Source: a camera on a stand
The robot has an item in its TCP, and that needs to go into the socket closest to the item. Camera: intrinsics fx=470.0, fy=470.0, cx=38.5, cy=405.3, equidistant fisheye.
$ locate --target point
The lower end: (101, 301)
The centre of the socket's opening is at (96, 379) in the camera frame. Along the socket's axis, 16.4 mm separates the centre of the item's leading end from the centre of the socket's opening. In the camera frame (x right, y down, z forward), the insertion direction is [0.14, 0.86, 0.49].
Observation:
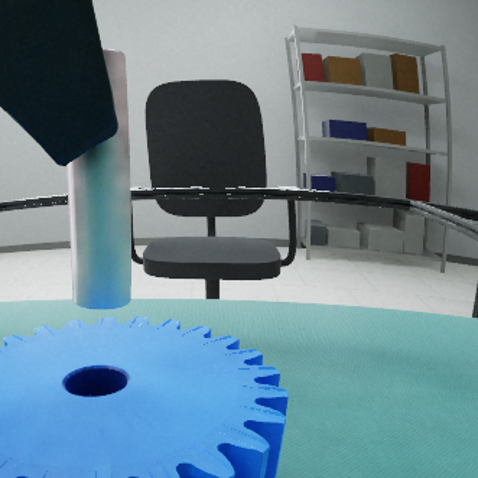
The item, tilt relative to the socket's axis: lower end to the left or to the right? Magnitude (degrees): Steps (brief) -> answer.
Lower end at (101, 301)
30 mm back along its center line: (97, 153)
If it were straight, that would be at (85, 154)
The difference has a component of 12.6 px to the right
At about 5.29 px/mm, that's 12.6 / 5.29 = 2.4 mm
Its top leans asin(2.4 / 30) = 5° that way, so its lower end points to the left
So: left, 5 degrees
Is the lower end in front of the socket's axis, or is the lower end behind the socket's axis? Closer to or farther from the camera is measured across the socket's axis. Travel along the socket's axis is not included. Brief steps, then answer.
Lower end at (101, 301), socket at (96, 379)
Gap along the axis ≈ 16.4 mm
Pushed straight in, it lands at (108, 372)
Its miss has a component of 6.8 px away from the viewer
Scale that way ≈ 2.07 px/mm
Offset = 6.8 / 2.07 = 3.3 mm
So: behind
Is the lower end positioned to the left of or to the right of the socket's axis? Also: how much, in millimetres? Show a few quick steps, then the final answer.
Lower end at (101, 301), socket at (96, 379)
Gap along the axis ≈ 16.4 mm
Pushed straight in, it lands at (108, 372)
Its miss has a component of 13.0 px to the right
Scale that way ≈ 4.59 px/mm
Offset = 13.0 / 4.59 = 2.8 mm
So: right, 2.8 mm
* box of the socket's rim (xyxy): [64, 366, 127, 395]
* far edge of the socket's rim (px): (95, 366)
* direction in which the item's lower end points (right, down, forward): [0.06, 0.86, 0.51]
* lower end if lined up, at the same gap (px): (88, 307)
